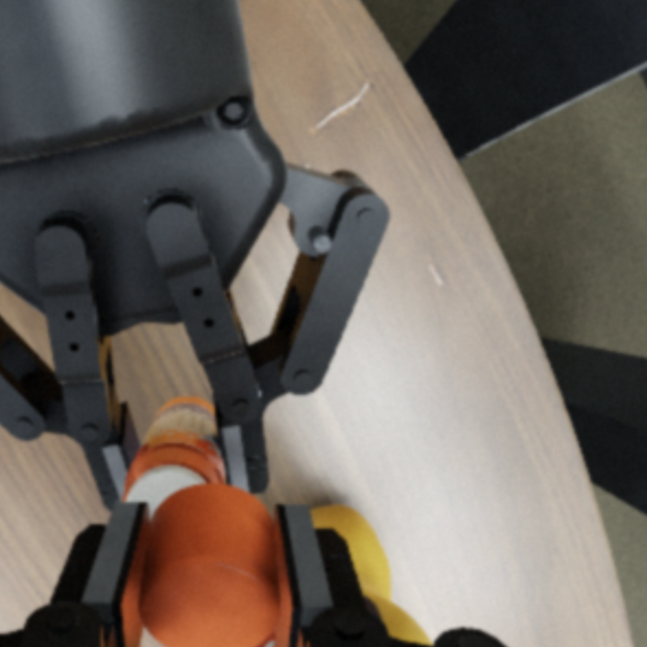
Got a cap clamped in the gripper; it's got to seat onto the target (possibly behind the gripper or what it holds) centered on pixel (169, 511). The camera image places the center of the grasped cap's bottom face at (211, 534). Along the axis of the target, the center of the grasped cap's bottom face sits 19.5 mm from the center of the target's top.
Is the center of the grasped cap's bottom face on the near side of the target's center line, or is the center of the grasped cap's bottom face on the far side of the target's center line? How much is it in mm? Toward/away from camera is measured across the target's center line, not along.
3 mm to the near side

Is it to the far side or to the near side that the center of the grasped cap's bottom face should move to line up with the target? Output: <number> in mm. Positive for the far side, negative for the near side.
3

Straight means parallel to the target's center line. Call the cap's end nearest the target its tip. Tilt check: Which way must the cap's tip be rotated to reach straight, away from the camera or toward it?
The tip must be rotated 17° away from the camera.

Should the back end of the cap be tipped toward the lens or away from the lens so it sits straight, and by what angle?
Toward the lens, 17°
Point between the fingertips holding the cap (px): (211, 557)
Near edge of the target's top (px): (175, 468)
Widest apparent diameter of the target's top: 91 px
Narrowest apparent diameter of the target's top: 85 px
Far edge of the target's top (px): (163, 553)
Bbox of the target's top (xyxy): [124, 468, 214, 553]
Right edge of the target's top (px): (214, 519)
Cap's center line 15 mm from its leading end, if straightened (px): (210, 562)
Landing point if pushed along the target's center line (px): (213, 506)
